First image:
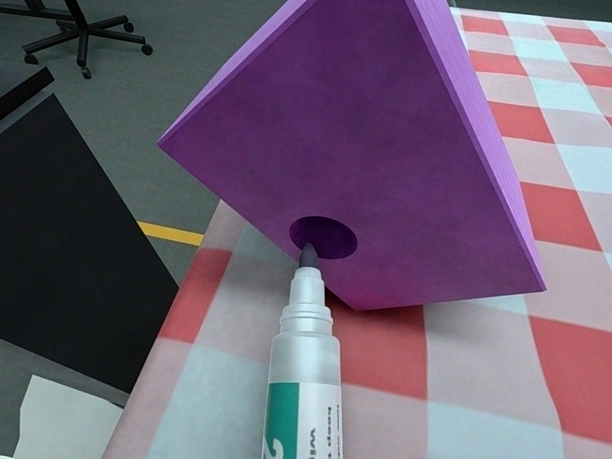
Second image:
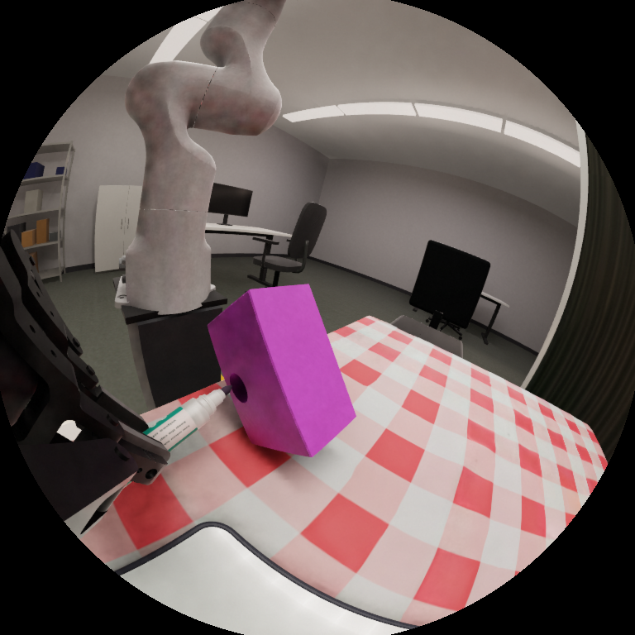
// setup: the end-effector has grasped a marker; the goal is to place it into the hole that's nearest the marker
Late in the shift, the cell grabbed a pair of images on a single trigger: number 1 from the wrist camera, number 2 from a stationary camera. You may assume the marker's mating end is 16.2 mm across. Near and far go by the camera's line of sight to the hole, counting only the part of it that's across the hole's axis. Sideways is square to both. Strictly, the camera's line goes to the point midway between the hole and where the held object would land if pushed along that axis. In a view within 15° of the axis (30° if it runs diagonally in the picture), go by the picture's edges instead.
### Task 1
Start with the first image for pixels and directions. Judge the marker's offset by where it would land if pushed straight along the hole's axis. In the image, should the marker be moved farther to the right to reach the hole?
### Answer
Yes
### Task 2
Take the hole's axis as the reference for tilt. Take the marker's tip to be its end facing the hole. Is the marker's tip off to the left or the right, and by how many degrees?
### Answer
The left, 12°
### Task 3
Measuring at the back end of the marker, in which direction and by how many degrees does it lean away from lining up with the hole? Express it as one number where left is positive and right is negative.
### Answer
-12°
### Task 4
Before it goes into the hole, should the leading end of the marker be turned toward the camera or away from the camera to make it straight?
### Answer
away
